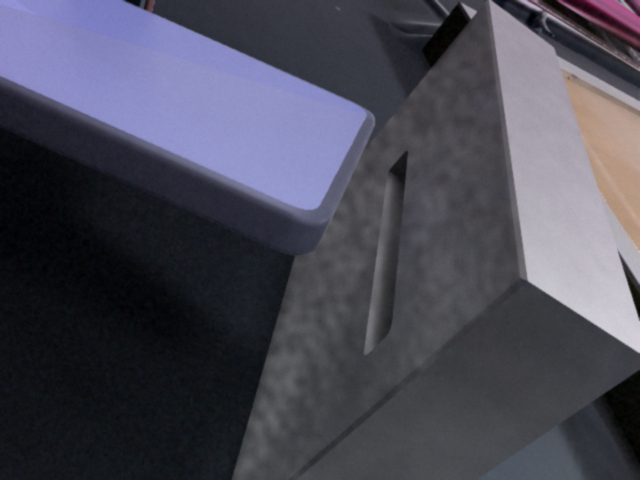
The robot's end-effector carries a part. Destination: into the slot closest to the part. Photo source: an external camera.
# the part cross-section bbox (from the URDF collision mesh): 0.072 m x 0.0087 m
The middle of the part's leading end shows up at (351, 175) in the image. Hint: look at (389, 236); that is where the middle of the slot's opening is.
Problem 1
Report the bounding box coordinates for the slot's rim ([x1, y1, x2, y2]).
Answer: [363, 147, 408, 358]
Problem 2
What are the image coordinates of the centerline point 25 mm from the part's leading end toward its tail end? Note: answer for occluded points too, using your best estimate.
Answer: (246, 128)
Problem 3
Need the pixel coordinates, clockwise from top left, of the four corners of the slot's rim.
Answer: (408, 147), (391, 331), (363, 358), (387, 171)
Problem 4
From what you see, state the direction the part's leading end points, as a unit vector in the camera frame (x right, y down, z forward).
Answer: [0.91, 0.41, -0.01]
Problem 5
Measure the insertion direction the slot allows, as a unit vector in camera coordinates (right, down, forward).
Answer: [0.83, 0.51, 0.22]
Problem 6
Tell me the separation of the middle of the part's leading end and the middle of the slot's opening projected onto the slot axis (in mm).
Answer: 17.5
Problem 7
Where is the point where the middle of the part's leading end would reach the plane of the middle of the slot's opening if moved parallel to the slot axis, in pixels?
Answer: (416, 217)
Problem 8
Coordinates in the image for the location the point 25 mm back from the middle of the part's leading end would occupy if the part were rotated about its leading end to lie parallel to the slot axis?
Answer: (253, 112)
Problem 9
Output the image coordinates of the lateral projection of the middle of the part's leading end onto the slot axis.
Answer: (327, 197)
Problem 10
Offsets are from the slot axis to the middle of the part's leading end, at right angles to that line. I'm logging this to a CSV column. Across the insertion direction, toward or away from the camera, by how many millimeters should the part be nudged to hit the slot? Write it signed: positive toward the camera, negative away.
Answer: -9.1
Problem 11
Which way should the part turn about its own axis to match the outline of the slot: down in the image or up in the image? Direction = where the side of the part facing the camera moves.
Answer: Down
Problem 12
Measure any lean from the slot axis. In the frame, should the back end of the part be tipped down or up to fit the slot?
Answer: up
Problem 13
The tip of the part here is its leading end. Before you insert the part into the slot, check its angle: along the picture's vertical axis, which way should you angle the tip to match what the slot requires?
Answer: Down
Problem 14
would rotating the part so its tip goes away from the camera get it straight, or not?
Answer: yes
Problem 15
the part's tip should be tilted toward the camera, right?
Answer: no
